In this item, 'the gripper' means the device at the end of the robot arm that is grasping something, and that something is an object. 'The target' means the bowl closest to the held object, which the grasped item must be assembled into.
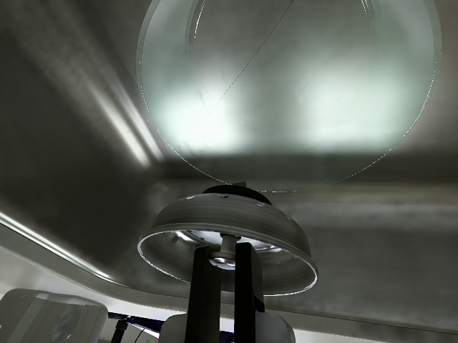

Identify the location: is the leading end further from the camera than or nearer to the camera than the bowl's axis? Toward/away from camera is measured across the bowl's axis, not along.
Further
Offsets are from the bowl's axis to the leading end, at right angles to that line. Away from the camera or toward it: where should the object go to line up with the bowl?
Toward it
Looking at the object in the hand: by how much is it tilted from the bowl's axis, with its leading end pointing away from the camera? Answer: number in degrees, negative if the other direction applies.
-0.7
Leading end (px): (239,183)
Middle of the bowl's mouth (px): (270,113)
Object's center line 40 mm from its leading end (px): (228,250)
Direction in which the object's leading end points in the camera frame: [0.16, -0.77, 0.62]
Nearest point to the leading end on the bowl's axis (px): (267,149)
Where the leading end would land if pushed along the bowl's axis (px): (245,148)
